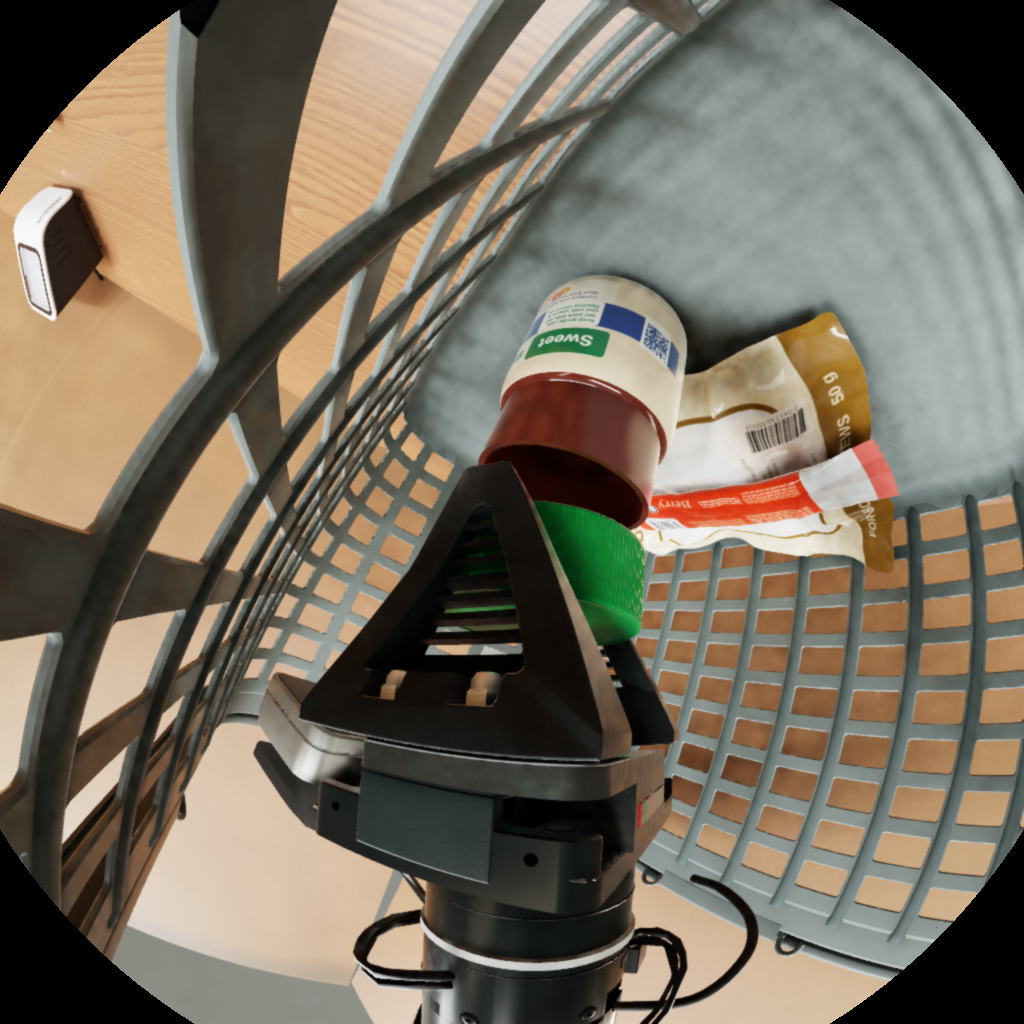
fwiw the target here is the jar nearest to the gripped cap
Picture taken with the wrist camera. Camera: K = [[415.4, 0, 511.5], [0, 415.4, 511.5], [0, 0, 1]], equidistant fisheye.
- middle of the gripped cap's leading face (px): (542, 553)
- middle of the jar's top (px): (560, 494)
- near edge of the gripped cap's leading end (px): (556, 501)
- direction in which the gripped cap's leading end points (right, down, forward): [0.14, -0.86, 0.48]
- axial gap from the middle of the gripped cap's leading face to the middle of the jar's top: 18.6 mm
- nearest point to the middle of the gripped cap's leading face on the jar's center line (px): (542, 545)
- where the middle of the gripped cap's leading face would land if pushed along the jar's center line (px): (559, 504)
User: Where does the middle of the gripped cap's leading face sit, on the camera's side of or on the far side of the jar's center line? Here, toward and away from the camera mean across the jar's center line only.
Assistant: far side
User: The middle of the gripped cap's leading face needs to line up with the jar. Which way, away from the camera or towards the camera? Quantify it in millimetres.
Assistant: towards, 8.0 mm
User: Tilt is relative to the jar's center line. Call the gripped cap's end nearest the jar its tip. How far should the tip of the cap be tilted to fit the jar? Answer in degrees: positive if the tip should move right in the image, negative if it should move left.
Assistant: +12°
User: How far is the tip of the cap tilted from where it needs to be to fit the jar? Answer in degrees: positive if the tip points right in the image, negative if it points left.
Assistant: -12°
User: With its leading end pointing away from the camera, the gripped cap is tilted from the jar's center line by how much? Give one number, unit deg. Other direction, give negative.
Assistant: +8
